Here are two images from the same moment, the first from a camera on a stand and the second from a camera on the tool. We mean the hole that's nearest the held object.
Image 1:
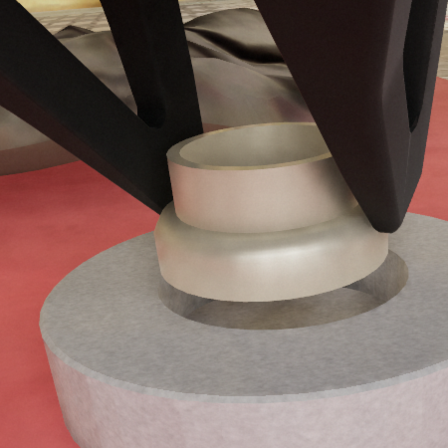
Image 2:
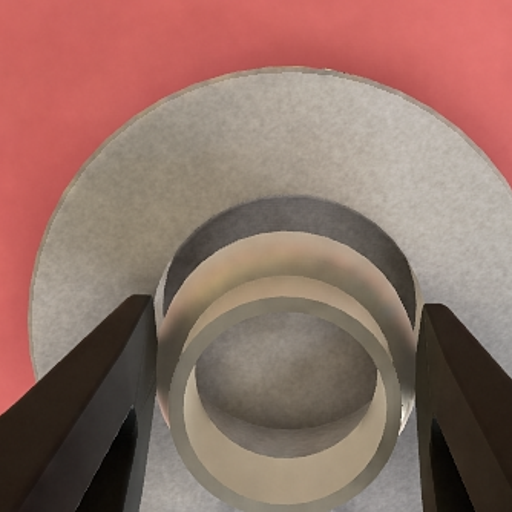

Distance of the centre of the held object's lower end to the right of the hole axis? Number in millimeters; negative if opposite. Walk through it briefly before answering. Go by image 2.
Leading end at (286, 354), hole at (289, 330)
Gap along the axis ≈ 4.7 mm
Pushed straight in, it lands at (287, 343)
Its miss has a component of 1.5 px to the left
Scale that way ≈ 6.41 px/mm
Offset = 1.5 / 6.41 = 0.2 mm
So: -0.2
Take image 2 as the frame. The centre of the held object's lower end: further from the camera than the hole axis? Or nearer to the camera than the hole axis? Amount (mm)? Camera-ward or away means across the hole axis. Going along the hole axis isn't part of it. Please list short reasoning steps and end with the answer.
Image 2: leading end at (286, 354), hole at (289, 330)
Image 1: leading end at (273, 253), hole at (282, 274)
Let g be the gap along the axis, d the offset away from image 2's camera, and s the offset to the right in image 2
s ≈ -0.2 mm
In image 2 it looks 3.6 mm out along the axis: 0.33 g + 0.94 d = 3.6
In image 1 it looks 3.7 mm out along the axis: 0.93 g - 0.33 d - 0.17 s = 3.7
Solving: g = 4.7 mm, d = 2.2 mm
So: 2.2 mm further
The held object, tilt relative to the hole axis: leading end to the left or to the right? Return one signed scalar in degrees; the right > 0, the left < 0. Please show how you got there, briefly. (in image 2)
Leading end at (286, 354)
10 mm back along its center line: (286, 383)
If it were straight, that would be at (286, 381)
The difference has a component of 0.0 px to the left
At about 7.26 px/mm, that's 0.0 / 7.26 = 0.0 mm
Its tail end leans asin(0.0 / 10) = 0° that way
So: 0
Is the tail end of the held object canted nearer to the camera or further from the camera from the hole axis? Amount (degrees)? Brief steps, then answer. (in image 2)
If it were straight, the held object would be seen about 21° from end-on
It's seen about 22° from end-on
Its tail end leans 22 - 21 = 1° further from the camera, so its leading end points nearer to the camera
So: 1 degree further
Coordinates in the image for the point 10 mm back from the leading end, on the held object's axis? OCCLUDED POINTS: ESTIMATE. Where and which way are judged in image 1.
(268, 194)
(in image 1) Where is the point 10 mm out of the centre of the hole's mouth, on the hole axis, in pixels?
(278, 218)
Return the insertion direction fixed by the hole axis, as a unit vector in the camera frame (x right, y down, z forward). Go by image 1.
[0.07, 0.88, 0.48]
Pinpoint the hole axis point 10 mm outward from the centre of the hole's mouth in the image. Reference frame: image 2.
(288, 353)
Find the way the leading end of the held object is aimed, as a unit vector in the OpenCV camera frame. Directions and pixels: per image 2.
[-0.01, -0.13, 0.99]
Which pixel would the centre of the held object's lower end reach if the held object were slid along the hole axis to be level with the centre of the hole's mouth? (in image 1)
(275, 279)
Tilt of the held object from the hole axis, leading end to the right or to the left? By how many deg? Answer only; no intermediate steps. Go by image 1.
1 degree right
